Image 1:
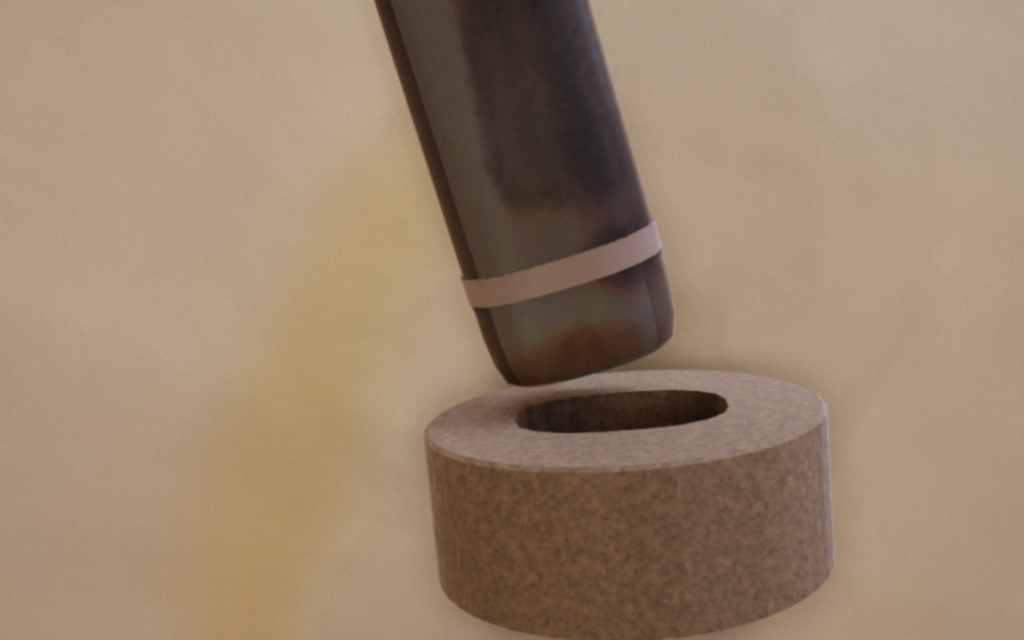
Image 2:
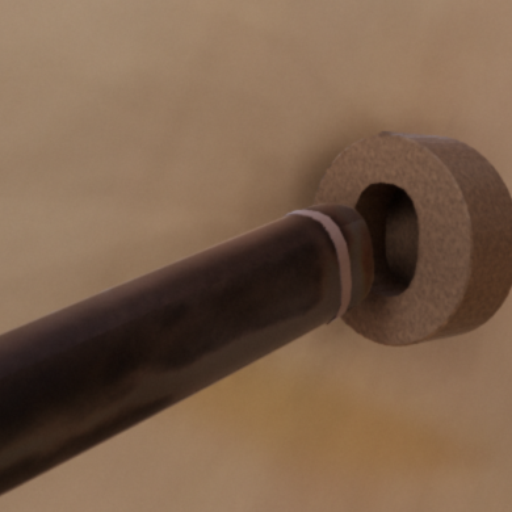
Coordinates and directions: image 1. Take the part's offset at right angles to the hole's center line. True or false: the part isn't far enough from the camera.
False
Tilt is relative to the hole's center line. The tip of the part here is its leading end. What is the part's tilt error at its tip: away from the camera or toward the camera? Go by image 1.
The tip is off by 7° away from the camera.
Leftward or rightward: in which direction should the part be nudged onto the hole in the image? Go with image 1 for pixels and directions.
Rightward
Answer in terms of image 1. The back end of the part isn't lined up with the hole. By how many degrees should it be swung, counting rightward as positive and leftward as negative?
+12°
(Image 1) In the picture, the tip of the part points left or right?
right
